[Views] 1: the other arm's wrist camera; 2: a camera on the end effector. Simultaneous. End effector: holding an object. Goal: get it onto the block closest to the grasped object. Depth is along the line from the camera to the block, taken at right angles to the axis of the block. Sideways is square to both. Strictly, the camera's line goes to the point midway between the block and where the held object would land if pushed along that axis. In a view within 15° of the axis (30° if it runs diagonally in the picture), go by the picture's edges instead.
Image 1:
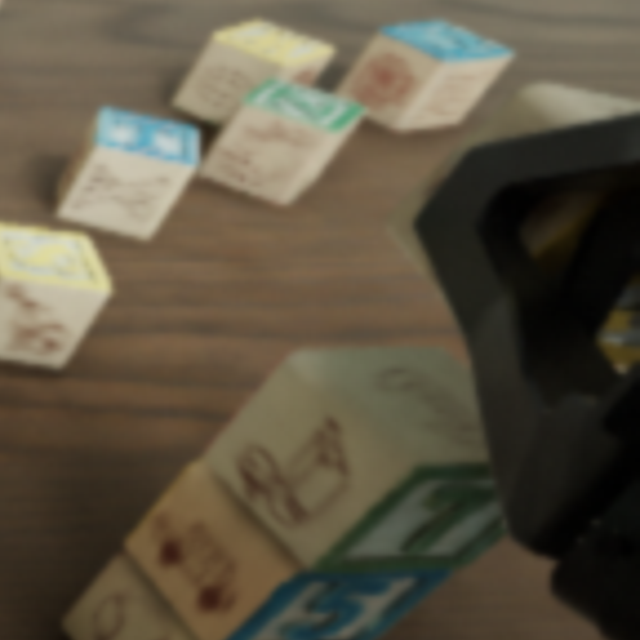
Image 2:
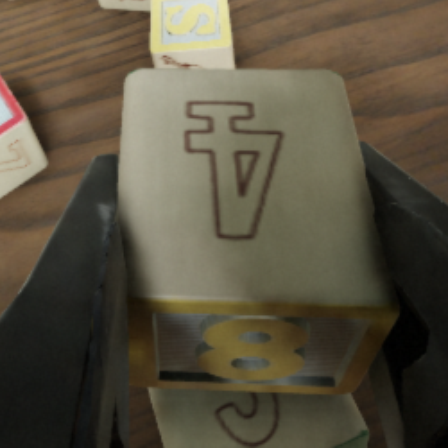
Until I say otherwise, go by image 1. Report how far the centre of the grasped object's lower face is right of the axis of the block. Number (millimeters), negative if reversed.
-2.5
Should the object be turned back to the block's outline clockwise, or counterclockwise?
counterclockwise
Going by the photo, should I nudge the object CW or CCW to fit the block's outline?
Nudge it 20° CCW.
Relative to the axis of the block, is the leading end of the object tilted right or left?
Left
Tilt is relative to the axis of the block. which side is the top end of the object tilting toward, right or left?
right
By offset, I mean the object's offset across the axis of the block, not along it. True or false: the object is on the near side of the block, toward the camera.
False
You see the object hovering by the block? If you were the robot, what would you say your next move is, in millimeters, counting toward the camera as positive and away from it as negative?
+4.9 mm
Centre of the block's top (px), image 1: (434, 400)
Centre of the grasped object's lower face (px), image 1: (510, 297)
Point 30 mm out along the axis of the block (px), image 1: (568, 266)
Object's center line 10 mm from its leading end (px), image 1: (566, 250)
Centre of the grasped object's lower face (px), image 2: (230, 273)
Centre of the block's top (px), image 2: (235, 359)
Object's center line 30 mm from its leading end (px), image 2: (242, 168)
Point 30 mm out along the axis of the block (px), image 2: (219, 284)
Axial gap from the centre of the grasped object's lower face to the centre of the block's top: 19.7 mm
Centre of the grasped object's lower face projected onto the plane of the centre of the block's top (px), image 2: (239, 322)
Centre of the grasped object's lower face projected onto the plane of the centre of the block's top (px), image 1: (427, 382)
